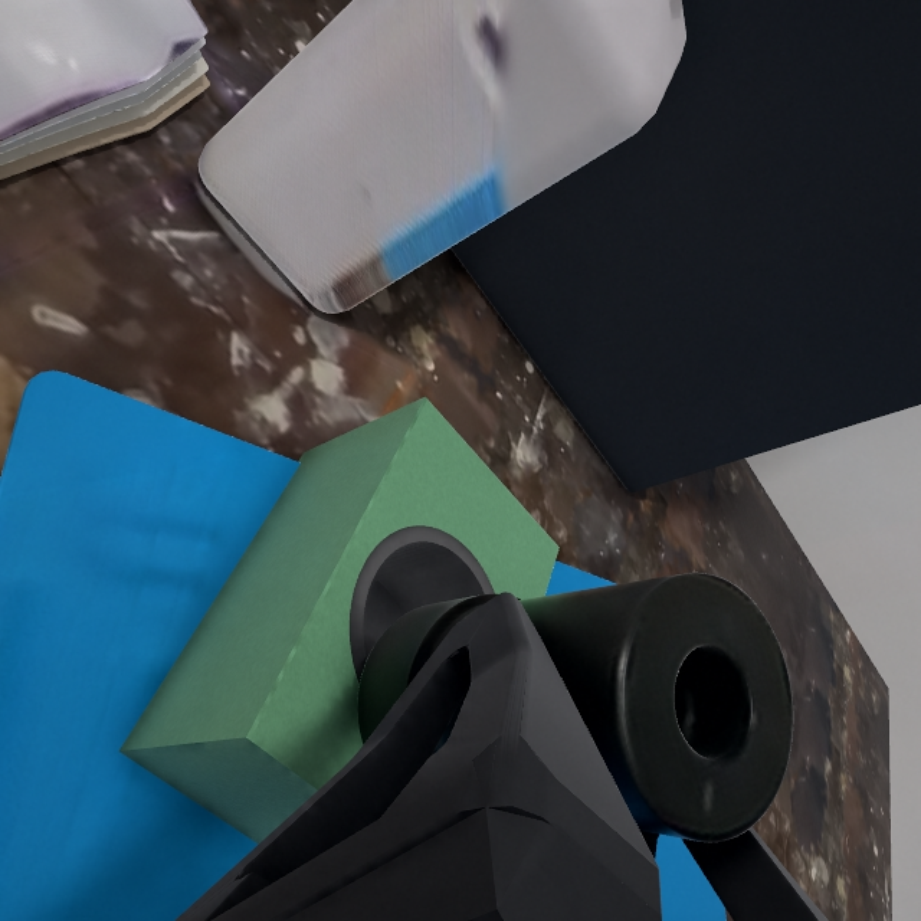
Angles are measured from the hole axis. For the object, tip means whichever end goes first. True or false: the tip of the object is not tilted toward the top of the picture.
False
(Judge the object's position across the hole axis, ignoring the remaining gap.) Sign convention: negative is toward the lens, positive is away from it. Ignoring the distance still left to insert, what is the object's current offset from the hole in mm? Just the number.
-7.3
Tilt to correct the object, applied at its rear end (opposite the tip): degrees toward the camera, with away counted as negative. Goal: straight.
-15°
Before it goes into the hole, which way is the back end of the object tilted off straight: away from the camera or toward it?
The back end is tilted 15° toward the camera.
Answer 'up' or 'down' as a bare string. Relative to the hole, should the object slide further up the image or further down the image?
up
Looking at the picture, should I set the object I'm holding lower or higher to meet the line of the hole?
higher
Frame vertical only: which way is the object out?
Toward the bottom
